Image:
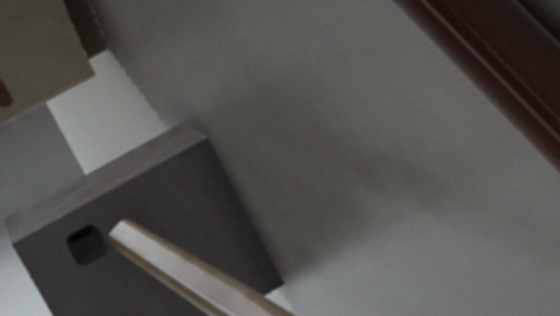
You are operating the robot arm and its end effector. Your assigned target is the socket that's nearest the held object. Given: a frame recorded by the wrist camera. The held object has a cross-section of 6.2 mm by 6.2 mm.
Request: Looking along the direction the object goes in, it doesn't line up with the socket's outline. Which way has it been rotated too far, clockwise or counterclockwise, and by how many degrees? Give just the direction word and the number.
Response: counterclockwise 16.4
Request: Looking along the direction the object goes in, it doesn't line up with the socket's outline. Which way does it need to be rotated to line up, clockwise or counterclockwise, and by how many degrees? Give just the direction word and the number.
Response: clockwise 16.4
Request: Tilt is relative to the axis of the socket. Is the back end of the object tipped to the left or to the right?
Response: right
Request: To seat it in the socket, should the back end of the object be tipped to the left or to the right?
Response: left
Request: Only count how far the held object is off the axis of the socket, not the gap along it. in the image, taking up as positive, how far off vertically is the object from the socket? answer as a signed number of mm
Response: +6.0 mm
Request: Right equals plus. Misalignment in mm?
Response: 5.3 mm
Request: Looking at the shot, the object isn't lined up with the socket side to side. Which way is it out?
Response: Right
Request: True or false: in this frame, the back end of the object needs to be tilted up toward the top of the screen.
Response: False
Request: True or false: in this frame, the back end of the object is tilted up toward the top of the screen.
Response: True
